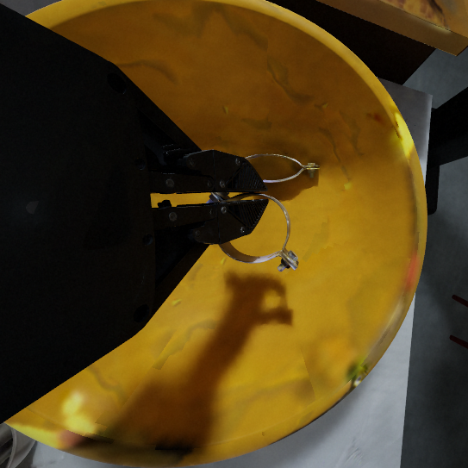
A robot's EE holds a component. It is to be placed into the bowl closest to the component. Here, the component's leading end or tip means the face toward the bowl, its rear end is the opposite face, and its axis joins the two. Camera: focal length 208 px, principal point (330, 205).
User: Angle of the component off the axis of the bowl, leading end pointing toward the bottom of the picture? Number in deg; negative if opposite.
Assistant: -2.8
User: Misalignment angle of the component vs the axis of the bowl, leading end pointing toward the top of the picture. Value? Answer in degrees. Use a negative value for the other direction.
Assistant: 2.8
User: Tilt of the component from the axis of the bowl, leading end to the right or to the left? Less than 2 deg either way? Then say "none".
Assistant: right
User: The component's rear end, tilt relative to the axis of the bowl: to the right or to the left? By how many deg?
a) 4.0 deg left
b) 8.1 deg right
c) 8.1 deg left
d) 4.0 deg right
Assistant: c
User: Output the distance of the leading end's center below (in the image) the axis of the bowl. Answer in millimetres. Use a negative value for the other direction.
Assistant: 13
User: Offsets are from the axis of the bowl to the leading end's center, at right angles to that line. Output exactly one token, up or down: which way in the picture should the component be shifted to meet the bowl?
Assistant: up
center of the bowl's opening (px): (236, 212)
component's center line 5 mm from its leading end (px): (256, 226)
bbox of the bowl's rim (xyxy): [1, 44, 389, 398]
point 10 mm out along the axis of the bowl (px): (233, 212)
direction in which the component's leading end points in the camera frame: [-0.10, 0.01, 0.99]
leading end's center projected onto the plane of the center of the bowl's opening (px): (258, 225)
